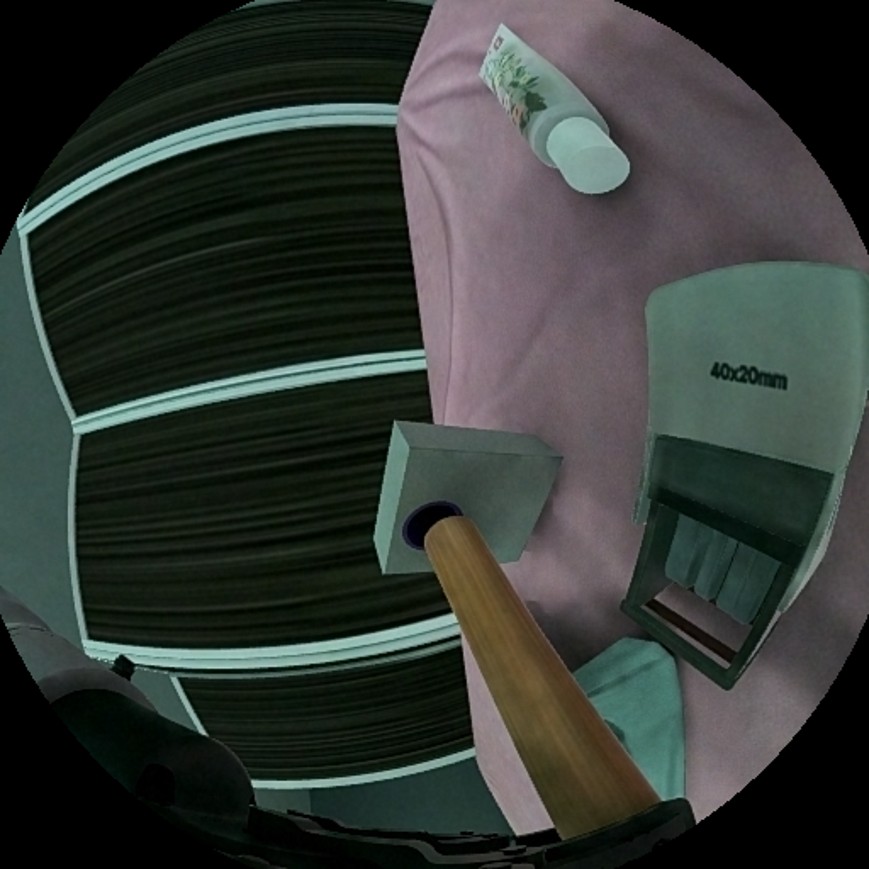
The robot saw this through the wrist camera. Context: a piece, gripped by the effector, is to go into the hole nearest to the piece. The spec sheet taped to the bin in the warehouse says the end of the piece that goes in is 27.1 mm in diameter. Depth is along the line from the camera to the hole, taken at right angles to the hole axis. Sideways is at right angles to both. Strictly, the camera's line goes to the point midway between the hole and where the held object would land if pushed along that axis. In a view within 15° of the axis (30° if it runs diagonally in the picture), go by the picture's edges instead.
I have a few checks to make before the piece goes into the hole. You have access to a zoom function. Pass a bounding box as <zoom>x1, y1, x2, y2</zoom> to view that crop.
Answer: <zoom>260, 460, 570, 770</zoom>
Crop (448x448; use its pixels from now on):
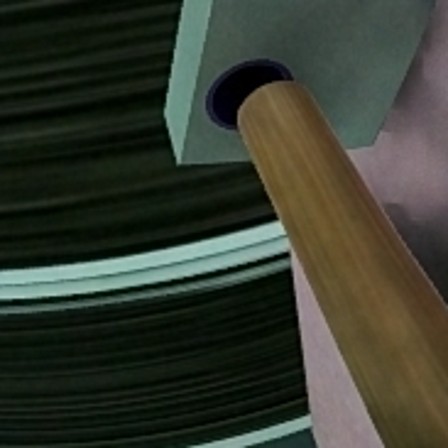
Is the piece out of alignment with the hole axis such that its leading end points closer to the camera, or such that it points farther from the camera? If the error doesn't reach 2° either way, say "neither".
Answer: neither
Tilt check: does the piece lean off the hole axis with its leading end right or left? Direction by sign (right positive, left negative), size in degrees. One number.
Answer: 1
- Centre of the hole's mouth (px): (250, 97)
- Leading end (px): (274, 109)
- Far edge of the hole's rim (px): (263, 120)
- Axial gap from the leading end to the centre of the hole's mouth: 8.5 mm
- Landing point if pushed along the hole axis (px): (265, 93)
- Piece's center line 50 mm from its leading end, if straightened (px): (337, 224)
